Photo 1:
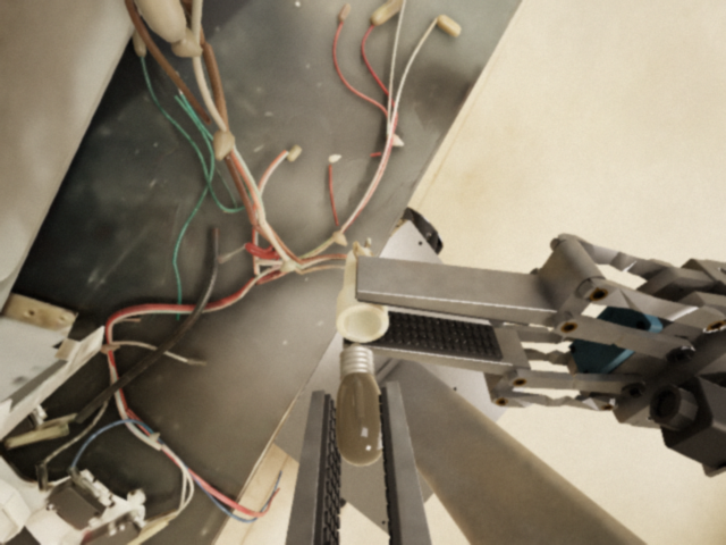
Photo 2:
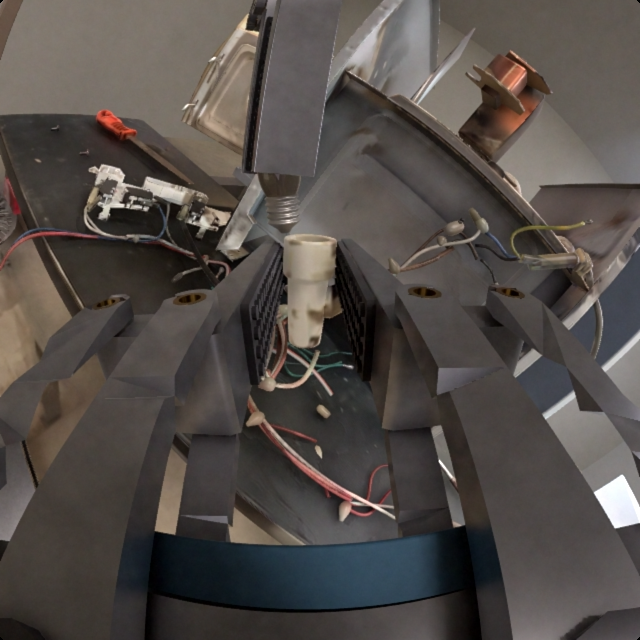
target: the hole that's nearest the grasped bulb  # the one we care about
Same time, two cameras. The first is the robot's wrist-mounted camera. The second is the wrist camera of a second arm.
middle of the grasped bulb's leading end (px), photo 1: (355, 345)
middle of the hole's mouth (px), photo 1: (362, 325)
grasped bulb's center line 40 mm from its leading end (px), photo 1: (361, 446)
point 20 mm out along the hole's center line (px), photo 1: (363, 365)
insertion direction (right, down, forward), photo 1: [-0.02, -0.60, 0.80]
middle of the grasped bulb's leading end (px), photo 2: (285, 232)
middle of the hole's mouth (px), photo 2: (310, 238)
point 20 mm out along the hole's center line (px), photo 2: (313, 189)
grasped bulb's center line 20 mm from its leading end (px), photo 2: (280, 184)
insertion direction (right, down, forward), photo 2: [-0.07, 0.91, 0.42]
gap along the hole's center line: 1.6 mm
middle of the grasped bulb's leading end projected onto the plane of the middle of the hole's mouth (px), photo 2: (285, 236)
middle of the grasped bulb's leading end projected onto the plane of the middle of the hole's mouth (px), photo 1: (355, 342)
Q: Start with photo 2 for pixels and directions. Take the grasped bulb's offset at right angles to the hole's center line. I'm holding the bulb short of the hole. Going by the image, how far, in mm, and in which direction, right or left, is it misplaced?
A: 10.4 mm, left
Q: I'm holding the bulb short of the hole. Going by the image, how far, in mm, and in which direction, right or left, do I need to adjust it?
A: 10.4 mm, right
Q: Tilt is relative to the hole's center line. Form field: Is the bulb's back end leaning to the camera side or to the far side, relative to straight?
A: The back end leans 4° to the camera side.
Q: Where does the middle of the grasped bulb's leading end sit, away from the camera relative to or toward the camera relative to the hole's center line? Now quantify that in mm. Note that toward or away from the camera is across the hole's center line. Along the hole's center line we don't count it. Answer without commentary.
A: away, 1.1 mm
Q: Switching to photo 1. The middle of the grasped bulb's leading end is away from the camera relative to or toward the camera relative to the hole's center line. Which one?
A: away
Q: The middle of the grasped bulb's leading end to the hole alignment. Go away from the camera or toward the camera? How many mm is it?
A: toward, 10.0 mm
